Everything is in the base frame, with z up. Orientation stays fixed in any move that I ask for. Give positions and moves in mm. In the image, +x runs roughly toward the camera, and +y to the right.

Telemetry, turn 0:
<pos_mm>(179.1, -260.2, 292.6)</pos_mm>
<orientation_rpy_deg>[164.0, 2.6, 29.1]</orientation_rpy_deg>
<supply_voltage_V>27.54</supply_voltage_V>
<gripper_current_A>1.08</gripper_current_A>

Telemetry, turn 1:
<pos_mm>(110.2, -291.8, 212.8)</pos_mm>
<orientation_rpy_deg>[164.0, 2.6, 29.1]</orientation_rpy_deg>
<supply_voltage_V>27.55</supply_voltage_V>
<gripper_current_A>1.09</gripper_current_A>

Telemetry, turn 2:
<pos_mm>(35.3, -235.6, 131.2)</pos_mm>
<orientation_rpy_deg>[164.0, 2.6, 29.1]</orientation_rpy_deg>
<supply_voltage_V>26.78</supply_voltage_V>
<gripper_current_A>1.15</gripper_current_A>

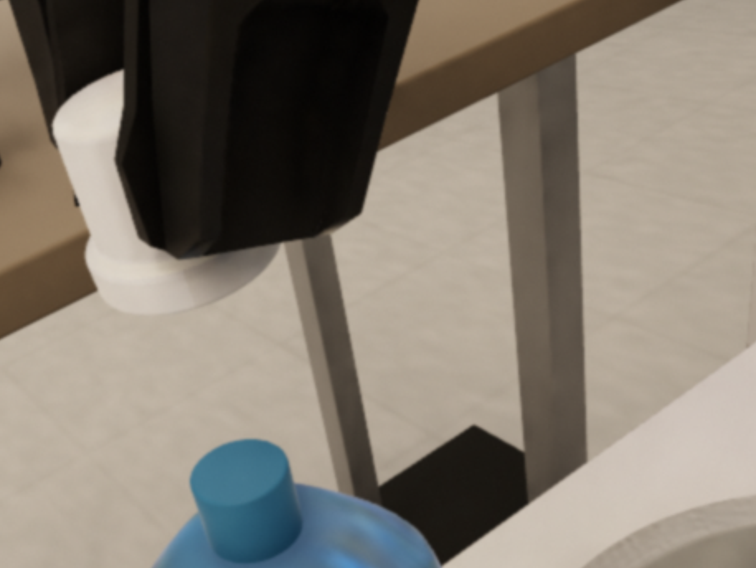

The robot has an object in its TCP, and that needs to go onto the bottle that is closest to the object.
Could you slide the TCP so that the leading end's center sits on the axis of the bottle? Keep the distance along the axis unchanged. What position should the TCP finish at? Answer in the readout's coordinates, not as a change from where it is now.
(36.3, -237.3, 131.2)
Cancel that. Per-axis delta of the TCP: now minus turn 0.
(-143.8, 24.6, -161.4)
